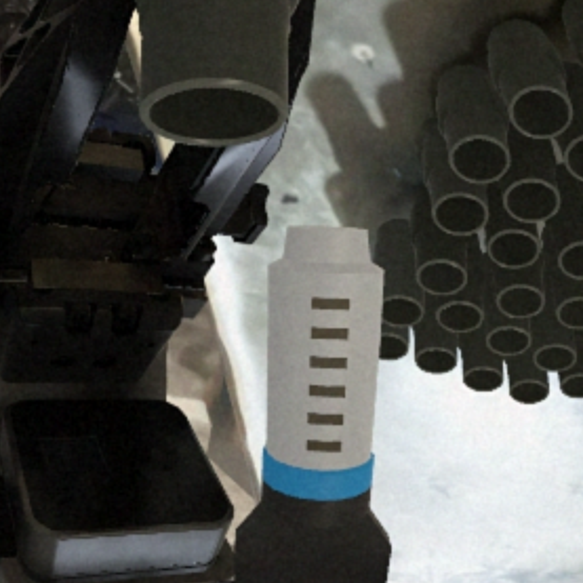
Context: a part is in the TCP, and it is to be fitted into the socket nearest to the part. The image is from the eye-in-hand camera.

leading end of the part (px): (327, 227)
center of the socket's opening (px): (213, 118)
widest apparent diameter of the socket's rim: 132 px
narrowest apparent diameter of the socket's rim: 55 px
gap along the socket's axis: 19.5 mm
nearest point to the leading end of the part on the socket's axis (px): (213, 243)
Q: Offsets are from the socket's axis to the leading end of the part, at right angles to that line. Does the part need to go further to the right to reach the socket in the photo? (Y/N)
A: N
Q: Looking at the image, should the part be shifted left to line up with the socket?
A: Yes
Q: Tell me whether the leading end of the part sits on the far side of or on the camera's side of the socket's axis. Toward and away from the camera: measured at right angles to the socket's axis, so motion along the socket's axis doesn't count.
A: camera's side
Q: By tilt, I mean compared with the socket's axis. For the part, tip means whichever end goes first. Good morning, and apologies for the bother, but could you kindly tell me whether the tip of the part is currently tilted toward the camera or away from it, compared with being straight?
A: Toward
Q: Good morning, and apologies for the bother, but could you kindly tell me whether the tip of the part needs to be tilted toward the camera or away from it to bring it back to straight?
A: Away
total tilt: 20.2 degrees
